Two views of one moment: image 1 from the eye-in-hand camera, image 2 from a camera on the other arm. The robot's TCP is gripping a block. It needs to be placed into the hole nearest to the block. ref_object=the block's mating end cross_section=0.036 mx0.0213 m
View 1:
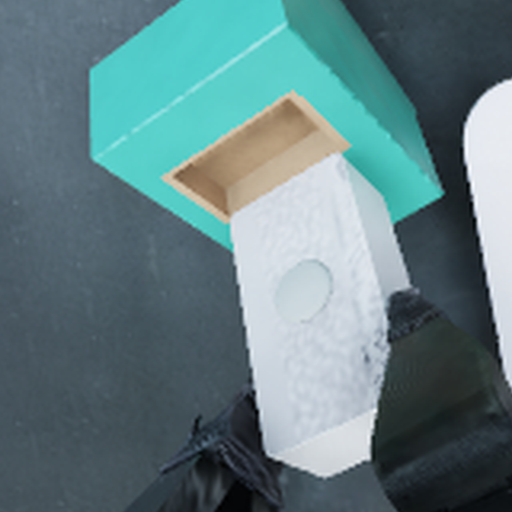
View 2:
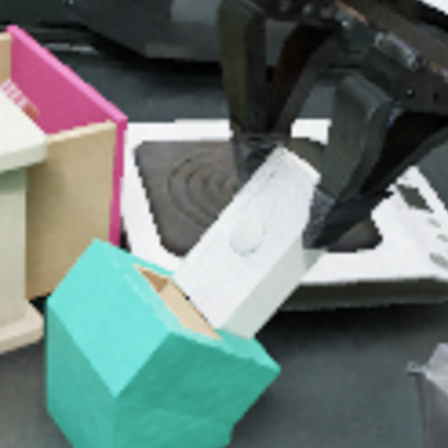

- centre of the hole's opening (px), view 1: (257, 162)
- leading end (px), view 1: (306, 203)
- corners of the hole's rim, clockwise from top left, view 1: (171, 176), (289, 97), (341, 148), (229, 217)
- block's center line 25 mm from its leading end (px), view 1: (322, 277)
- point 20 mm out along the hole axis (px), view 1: (268, 221)
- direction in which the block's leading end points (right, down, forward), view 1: [-0.22, -0.81, 0.55]
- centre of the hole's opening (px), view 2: (177, 301)
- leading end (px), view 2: (208, 309)
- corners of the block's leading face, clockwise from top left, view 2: (170, 276), (201, 289), (246, 343), (215, 331)
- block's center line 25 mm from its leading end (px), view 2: (247, 263)
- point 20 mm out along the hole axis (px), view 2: (208, 263)
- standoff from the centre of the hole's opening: 1 mm
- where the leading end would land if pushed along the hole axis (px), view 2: (206, 312)
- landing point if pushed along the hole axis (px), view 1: (305, 199)
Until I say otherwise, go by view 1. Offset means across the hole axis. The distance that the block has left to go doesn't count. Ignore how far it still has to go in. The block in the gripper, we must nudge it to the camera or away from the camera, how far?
To the camera, 17 mm.
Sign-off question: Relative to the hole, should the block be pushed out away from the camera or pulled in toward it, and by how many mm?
In toward the camera, 17 mm
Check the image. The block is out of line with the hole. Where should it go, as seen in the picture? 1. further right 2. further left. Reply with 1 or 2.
2
